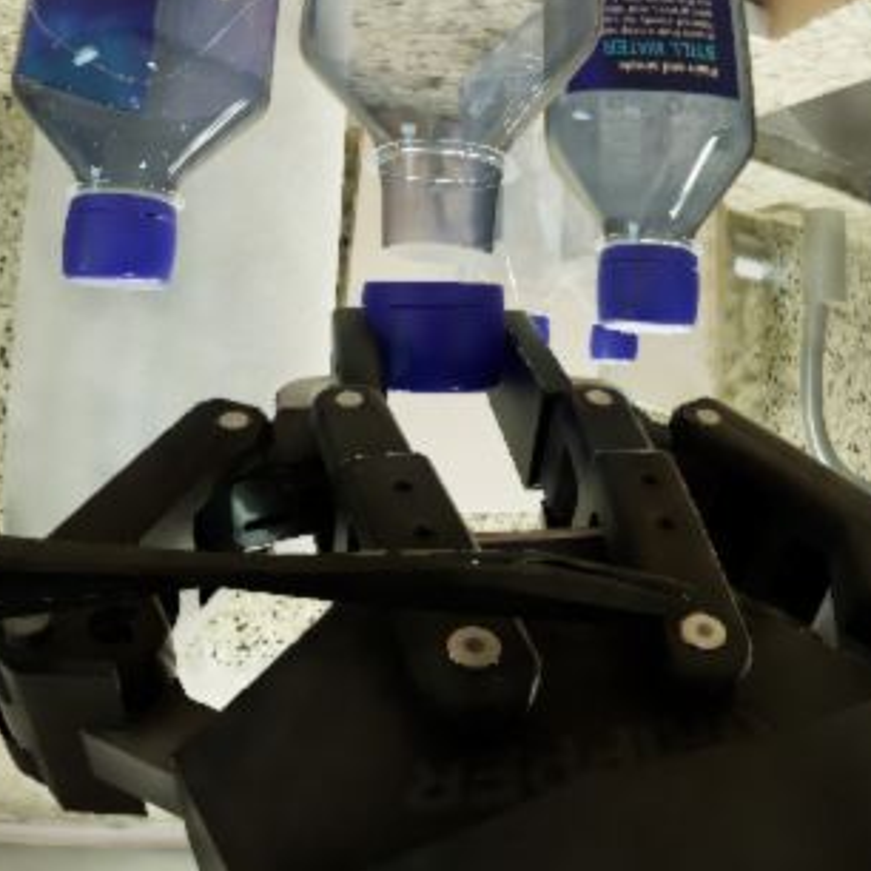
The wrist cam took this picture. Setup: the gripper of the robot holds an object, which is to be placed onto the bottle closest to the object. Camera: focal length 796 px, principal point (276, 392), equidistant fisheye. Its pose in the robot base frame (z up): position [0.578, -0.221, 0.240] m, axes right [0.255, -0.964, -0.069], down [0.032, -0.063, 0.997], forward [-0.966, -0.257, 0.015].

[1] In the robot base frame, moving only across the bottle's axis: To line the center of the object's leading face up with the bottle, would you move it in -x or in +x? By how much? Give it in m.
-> +x, 0.002 m
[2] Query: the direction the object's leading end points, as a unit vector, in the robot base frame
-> [0.10, 0.10, -0.99]
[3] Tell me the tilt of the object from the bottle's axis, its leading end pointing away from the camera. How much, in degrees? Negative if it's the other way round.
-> -7.4
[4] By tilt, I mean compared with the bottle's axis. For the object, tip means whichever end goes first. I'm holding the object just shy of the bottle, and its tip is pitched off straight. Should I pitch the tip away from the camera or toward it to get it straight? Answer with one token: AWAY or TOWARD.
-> AWAY
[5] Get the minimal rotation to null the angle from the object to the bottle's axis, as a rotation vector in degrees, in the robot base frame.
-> [-6, 5, 0]
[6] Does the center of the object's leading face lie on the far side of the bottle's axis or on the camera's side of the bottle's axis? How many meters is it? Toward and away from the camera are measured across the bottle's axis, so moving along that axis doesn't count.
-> Unclear from this view: somewhere between 0.006 m to the camera's side and 0.008 m to the far side. A closer look or another angle would help.
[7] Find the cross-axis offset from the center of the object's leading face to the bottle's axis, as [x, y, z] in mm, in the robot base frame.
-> [1.7, 0.2, 0.0]
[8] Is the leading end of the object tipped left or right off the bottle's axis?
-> left
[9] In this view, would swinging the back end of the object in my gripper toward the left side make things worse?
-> No
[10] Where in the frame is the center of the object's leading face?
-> (433, 282)
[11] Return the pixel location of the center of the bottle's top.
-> (437, 254)
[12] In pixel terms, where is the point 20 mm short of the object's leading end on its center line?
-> (431, 378)
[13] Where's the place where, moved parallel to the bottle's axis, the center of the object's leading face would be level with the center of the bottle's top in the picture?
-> (434, 255)
